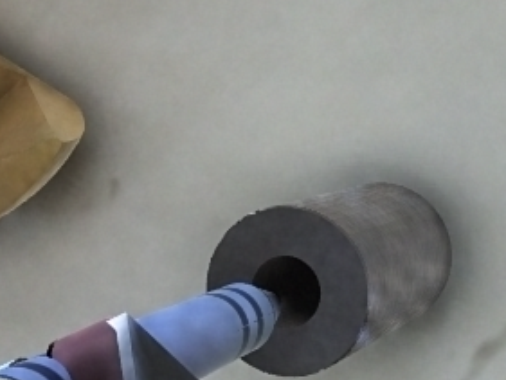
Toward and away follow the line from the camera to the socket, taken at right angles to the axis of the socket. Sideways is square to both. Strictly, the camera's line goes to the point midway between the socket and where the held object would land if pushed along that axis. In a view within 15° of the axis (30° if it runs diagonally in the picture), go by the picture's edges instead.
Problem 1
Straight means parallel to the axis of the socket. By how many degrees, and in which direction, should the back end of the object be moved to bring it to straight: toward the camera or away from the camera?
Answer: 4°, away from the camera

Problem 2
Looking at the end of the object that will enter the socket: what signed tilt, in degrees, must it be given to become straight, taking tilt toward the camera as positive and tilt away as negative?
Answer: 4°

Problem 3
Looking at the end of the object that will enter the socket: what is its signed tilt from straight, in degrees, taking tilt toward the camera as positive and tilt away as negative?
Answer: -4°

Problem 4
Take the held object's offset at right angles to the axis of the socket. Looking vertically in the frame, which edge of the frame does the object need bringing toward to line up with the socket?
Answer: The top edge

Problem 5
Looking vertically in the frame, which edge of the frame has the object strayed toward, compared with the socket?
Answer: The bottom edge
